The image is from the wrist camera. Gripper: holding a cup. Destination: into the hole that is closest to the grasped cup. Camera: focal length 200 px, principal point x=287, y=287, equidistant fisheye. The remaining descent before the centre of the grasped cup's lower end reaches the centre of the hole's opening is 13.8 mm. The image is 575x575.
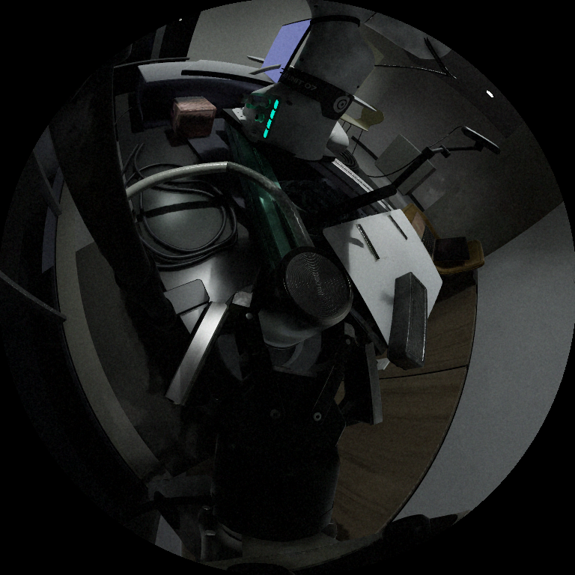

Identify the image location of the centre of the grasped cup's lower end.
x=279, y=315

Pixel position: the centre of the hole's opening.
x=273, y=334

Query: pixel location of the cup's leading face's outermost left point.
x=245, y=310

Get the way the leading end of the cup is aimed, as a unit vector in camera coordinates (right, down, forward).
[-0.40, 0.41, 0.82]

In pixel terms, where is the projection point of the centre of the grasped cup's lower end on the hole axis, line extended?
x=278, y=331

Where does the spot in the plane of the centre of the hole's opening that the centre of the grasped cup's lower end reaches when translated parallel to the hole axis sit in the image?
x=274, y=318

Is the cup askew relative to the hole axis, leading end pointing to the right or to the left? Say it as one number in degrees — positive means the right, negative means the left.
0

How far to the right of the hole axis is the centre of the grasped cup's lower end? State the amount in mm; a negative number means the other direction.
+0.7

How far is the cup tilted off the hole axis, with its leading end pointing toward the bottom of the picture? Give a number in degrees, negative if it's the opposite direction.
+2

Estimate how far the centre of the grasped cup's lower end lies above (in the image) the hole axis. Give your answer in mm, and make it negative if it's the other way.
+15.4

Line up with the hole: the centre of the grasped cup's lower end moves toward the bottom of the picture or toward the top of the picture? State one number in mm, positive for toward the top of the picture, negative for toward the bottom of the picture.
-15.4
